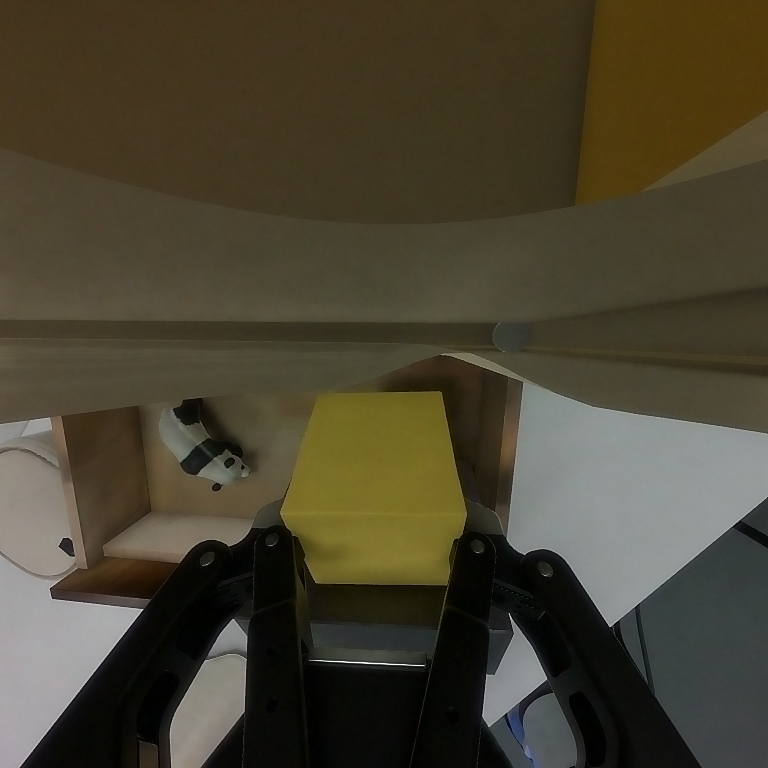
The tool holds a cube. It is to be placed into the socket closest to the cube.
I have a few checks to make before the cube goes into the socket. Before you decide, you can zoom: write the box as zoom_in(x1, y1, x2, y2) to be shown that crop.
zoom_in(260, 320, 530, 590)
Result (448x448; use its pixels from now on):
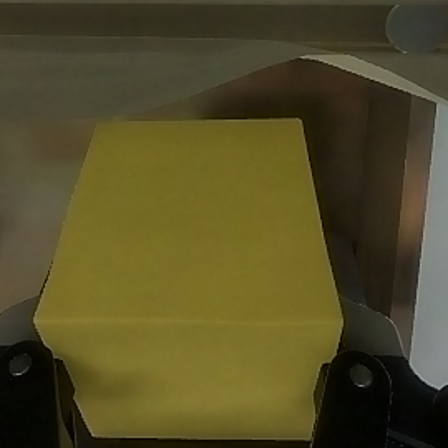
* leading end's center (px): [204, 328]
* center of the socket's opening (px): [213, 333]
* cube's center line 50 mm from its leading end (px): [195, 227]
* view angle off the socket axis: 32.7 degrees
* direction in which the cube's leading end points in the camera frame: [0.05, 0.79, 0.61]
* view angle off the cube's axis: 27.9 degrees
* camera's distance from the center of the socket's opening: 17.0 cm
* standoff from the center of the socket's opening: 3 mm
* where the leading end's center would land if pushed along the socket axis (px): [205, 334]

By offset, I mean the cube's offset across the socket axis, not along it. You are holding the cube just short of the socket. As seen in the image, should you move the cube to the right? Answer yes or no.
Yes

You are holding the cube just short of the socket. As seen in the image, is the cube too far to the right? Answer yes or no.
No

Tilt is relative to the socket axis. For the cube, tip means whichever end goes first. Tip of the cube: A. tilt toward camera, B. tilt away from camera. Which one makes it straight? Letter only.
A

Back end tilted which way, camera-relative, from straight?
Toward the camera.

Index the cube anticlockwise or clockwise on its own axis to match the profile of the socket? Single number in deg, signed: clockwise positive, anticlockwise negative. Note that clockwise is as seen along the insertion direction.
1.5

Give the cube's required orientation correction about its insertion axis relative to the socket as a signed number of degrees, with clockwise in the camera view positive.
1.5°

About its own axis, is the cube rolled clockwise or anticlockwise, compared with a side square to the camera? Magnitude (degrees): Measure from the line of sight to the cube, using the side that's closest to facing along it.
clockwise, 7.0 degrees
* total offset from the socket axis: 3 mm
